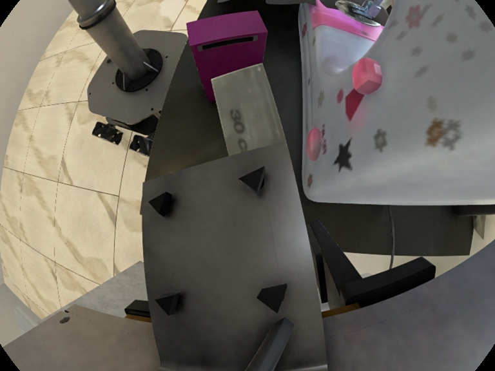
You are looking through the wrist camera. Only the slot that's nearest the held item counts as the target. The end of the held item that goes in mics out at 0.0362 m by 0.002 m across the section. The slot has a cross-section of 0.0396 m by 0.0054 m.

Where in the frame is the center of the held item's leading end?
(236, 70)

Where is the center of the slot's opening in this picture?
(227, 42)

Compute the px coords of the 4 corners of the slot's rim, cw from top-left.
(201, 45), (253, 36), (253, 40), (202, 50)

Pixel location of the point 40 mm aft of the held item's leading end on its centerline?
(251, 125)

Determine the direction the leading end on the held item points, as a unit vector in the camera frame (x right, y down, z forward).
[-0.24, -0.97, -0.04]

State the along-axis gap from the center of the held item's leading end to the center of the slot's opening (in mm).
32.4 mm

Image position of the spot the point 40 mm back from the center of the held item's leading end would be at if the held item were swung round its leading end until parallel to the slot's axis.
(251, 123)

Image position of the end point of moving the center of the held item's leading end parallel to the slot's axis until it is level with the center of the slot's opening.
(226, 39)

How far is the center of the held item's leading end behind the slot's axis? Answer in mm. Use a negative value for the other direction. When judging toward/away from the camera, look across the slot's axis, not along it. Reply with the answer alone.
-3.9

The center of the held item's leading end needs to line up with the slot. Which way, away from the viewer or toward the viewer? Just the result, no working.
Away

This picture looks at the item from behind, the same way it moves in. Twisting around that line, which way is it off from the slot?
Counterclockwise.

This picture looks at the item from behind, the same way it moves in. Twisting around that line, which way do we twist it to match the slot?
Clockwise.

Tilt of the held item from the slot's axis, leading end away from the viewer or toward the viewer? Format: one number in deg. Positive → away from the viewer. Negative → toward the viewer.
-5.4

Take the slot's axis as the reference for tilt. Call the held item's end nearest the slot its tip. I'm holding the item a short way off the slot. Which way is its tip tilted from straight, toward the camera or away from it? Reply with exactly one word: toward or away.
toward
